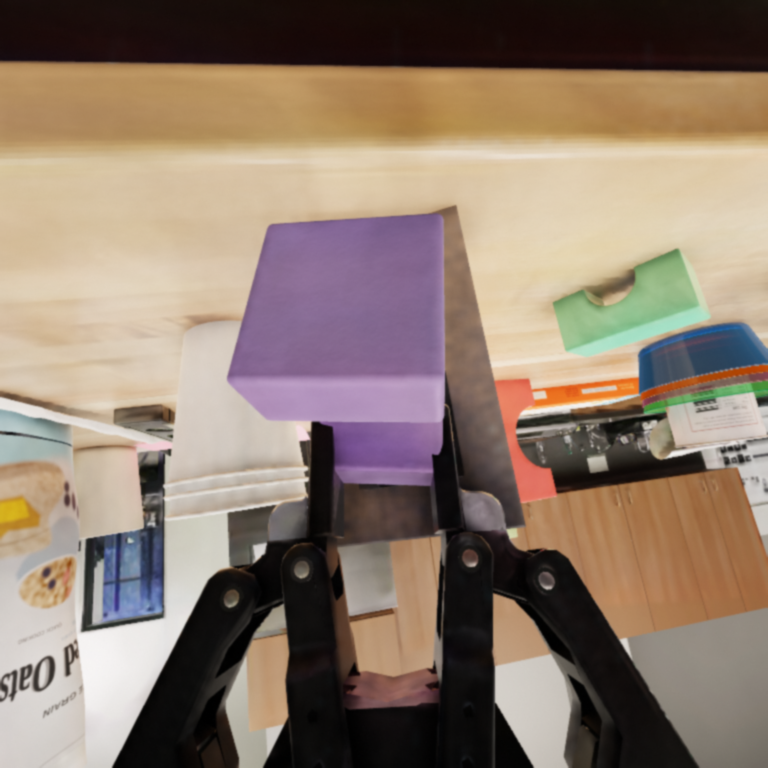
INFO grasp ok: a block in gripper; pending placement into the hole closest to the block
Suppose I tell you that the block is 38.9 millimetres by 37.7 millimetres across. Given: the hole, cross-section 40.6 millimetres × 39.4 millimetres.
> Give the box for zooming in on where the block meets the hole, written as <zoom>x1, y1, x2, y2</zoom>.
<zoom>190, 230, 540, 580</zoom>
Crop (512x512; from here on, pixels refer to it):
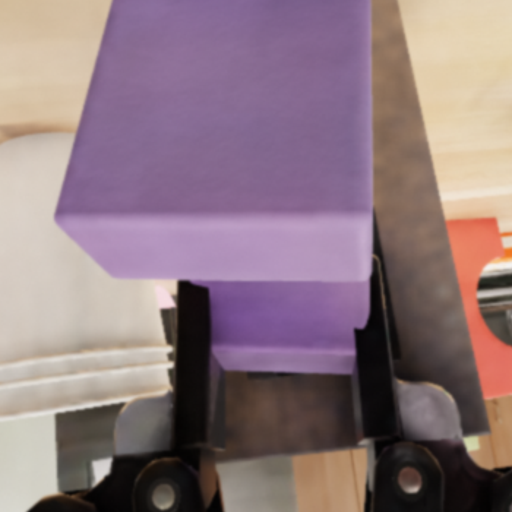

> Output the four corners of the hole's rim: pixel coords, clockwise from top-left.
(229, 229), (372, 198), (402, 360), (248, 382)

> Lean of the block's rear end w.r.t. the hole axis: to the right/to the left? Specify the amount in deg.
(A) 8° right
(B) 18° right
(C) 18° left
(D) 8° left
A

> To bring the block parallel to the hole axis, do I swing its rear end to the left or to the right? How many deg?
8° left

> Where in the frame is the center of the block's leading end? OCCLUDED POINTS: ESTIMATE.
(291, 292)

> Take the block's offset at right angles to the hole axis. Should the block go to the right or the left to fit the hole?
It should go to the right.

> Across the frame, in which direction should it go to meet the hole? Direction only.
right

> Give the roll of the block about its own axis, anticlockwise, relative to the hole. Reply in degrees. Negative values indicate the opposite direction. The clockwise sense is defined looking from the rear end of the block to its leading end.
-9

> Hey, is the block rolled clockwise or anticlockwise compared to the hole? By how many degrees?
9° clockwise

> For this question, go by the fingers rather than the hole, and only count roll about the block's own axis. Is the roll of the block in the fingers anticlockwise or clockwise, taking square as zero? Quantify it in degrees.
6° clockwise

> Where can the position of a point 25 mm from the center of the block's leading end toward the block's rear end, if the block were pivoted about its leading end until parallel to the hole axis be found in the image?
(257, 282)

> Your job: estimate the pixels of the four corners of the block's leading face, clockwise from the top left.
(223, 221), (369, 220), (370, 376), (205, 371)

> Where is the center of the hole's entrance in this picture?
(310, 290)

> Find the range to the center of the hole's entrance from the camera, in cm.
14.8 cm

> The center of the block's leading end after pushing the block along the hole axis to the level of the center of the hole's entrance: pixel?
(299, 295)

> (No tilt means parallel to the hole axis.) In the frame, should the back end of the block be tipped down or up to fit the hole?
down

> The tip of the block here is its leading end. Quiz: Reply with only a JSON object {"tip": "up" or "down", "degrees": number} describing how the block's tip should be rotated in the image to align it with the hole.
{"tip": "up", "degrees": 15}

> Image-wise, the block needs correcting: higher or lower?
Higher

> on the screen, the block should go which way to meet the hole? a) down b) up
b
